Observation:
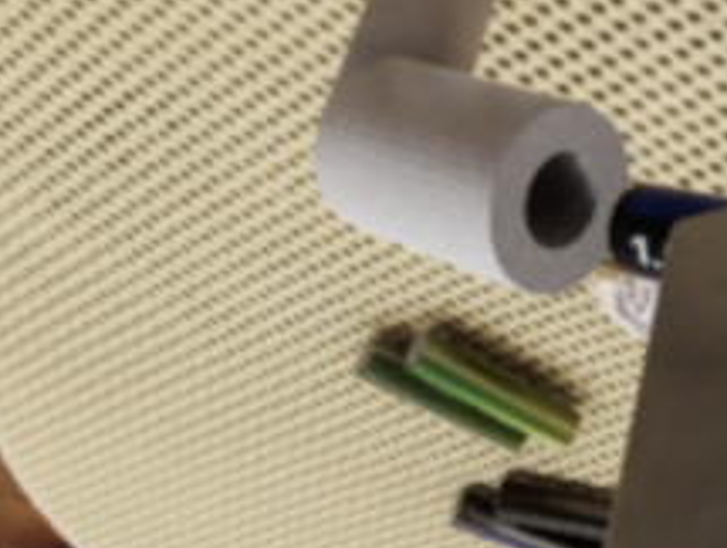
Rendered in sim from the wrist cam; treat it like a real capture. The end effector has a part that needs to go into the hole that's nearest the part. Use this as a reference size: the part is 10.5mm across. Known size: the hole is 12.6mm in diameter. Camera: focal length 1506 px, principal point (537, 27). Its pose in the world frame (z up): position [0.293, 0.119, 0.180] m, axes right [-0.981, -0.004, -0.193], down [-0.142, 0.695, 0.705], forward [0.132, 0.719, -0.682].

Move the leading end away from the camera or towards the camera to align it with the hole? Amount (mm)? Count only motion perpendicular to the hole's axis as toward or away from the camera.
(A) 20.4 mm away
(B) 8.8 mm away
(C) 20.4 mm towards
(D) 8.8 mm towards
B

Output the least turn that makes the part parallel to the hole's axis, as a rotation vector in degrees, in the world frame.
[-3, 3, -2]

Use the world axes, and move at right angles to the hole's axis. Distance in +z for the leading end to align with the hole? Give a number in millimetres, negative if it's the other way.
-3.9

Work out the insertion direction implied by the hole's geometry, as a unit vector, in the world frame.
[0.78, 0.42, -0.46]

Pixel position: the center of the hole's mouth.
(562, 200)

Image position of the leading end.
(636, 228)

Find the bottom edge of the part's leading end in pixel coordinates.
(624, 275)

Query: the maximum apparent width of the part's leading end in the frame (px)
96 px

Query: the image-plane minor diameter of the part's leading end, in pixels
62 px

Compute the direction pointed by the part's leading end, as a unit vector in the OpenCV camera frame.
[-0.70, -0.06, 0.71]

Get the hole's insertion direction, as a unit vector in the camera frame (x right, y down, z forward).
[-0.68, -0.14, 0.72]

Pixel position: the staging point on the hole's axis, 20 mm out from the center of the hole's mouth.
(682, 238)

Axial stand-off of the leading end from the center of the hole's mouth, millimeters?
20.4 mm
